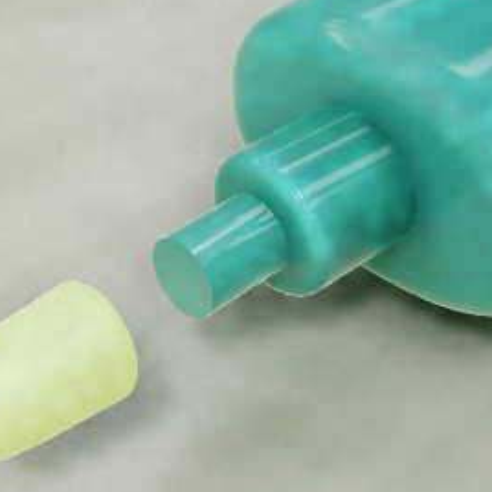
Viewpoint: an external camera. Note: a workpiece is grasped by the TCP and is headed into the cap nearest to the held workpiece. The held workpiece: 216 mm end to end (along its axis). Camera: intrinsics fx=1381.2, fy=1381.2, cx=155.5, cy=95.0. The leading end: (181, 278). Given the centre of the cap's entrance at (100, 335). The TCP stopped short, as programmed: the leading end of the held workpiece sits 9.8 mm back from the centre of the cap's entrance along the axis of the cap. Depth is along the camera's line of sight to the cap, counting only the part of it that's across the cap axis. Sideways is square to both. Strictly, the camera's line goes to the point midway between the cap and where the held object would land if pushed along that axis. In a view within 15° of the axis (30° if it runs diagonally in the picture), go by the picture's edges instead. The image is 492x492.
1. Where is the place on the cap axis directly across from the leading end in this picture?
(179, 290)
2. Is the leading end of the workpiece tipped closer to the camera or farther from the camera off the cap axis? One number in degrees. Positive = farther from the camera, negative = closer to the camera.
+1
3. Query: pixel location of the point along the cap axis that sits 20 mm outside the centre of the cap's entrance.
(254, 246)
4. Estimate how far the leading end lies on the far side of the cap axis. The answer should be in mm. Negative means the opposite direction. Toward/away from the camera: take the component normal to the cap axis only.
-1
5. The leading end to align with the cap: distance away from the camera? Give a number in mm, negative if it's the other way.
+1
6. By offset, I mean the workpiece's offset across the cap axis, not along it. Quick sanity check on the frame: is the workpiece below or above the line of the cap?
Above
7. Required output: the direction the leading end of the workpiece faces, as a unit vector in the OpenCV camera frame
[-0.75, 0.37, -0.54]
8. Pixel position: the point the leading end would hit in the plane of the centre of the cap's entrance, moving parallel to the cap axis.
(102, 324)
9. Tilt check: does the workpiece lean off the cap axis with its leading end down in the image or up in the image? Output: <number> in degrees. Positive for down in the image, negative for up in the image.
+1
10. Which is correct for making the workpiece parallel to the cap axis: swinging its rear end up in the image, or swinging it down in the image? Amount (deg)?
down, 1°
